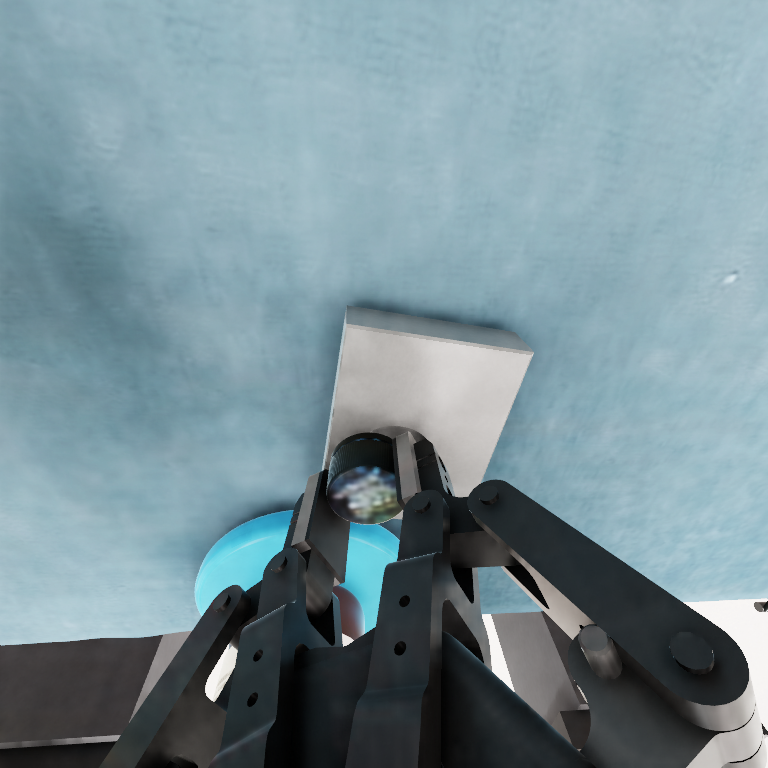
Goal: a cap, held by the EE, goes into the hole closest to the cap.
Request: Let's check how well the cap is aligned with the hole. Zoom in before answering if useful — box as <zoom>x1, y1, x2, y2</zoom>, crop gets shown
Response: <zoom>270, 340, 500, 570</zoom>
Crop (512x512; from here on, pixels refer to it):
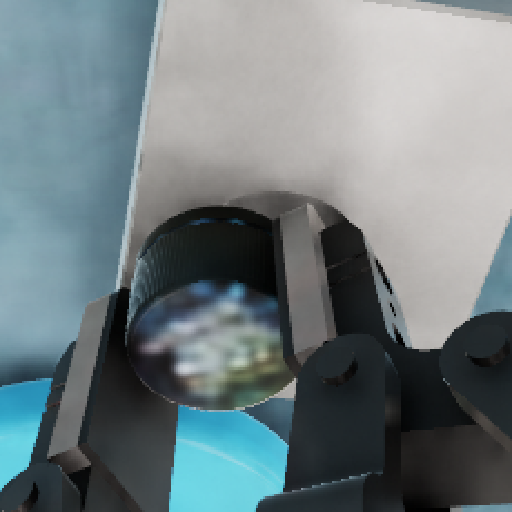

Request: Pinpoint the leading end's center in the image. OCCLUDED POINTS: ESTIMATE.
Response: [219, 272]

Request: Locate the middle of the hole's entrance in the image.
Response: [273, 265]

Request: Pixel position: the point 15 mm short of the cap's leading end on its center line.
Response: [222, 333]

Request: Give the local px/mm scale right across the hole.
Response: 5.6

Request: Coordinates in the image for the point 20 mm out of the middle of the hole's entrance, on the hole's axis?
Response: [285, 347]

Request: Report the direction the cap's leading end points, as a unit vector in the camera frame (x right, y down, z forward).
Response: [-0.06, -0.49, 0.87]

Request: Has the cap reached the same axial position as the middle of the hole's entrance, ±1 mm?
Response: Yes

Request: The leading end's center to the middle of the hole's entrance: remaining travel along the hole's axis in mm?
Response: 0.5 mm

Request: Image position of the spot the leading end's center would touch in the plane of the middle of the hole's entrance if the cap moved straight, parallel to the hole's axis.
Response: [219, 270]

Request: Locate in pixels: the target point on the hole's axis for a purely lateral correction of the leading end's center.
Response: [273, 267]
